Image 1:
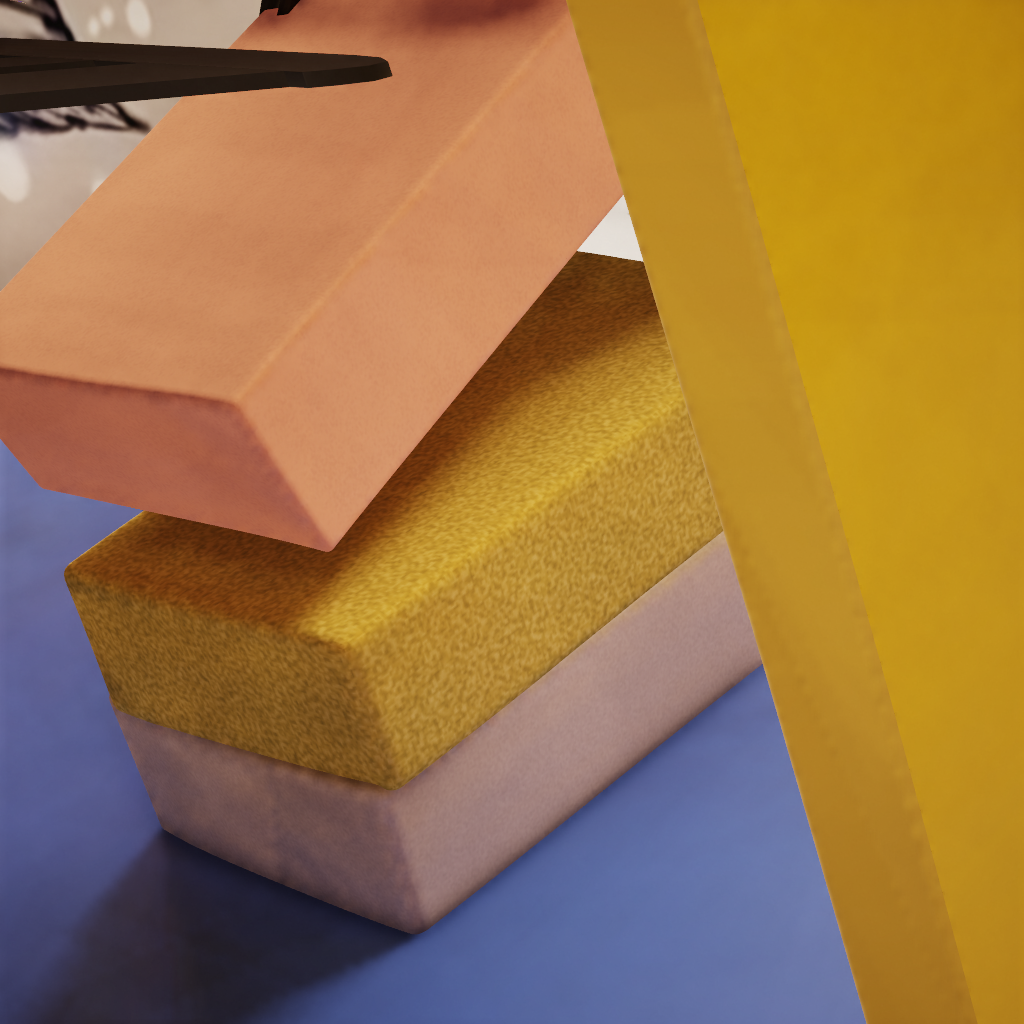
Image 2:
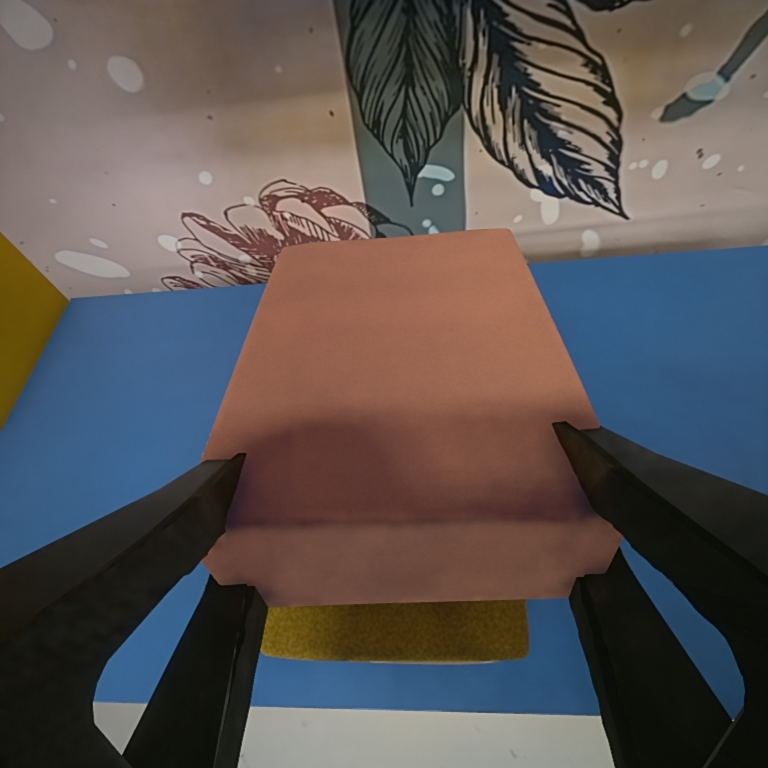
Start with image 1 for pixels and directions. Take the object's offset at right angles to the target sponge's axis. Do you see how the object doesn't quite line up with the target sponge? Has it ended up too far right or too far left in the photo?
It's ended up too far left.

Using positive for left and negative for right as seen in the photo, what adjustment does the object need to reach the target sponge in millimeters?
-4.4 mm

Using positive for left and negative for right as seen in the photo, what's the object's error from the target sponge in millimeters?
+4.4 mm

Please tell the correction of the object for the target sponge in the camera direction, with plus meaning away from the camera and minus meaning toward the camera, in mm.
-4.3 mm

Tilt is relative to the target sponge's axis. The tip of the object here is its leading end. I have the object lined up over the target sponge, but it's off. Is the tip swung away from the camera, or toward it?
Away from the camera.

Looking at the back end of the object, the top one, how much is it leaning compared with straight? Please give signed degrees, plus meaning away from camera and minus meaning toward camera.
-9°

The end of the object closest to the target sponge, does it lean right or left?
It leans right.

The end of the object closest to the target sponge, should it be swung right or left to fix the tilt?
It should be swung left.

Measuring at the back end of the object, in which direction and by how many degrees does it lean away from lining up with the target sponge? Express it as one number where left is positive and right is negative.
+12°
